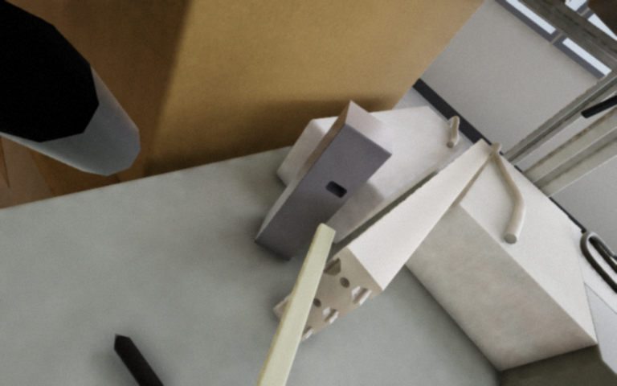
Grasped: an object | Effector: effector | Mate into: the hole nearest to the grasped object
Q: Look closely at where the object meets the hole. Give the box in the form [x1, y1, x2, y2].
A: [260, 180, 410, 330]
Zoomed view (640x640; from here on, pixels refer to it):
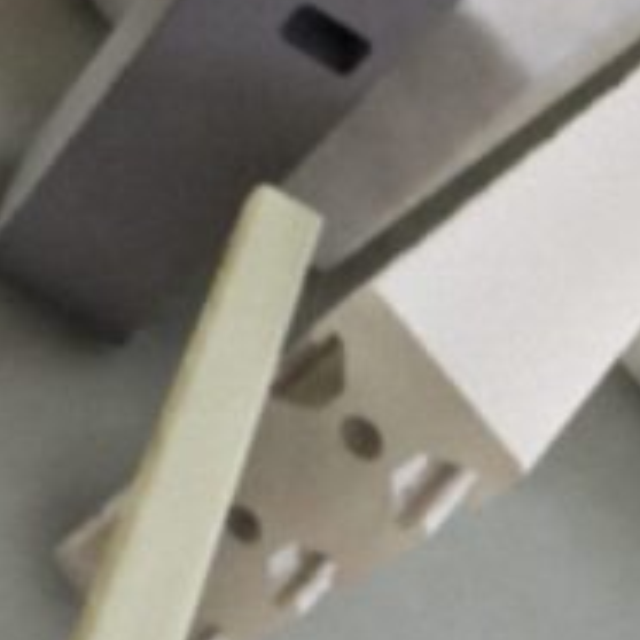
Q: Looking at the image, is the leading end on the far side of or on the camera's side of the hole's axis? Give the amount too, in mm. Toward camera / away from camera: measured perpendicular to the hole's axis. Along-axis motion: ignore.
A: Far side, 6.7 mm
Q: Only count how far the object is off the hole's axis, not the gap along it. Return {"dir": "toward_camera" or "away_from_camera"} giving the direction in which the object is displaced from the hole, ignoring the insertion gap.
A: {"dir": "away_from_camera"}
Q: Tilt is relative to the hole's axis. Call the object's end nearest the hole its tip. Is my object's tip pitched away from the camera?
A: No.
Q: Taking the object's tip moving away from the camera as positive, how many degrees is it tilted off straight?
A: -2.9°
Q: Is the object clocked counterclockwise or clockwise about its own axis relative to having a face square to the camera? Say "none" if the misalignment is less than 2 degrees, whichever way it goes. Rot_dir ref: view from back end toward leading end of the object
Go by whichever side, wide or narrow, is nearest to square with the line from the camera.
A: Clockwise
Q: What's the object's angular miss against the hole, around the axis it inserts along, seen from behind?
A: 5.5 degrees counterclockwise
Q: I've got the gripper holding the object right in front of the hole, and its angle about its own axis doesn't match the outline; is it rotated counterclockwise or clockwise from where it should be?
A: It's rotated 5.5° counterclockwise from where it should be.
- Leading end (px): [286, 206]
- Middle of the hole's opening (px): [325, 40]
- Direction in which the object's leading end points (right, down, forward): [0.30, -0.61, 0.73]
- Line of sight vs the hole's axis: 37.1 degrees
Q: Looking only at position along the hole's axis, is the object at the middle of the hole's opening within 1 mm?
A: No
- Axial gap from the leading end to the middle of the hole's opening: 21.4 mm
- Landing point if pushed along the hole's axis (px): [312, 83]
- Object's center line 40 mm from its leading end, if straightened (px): [215, 541]
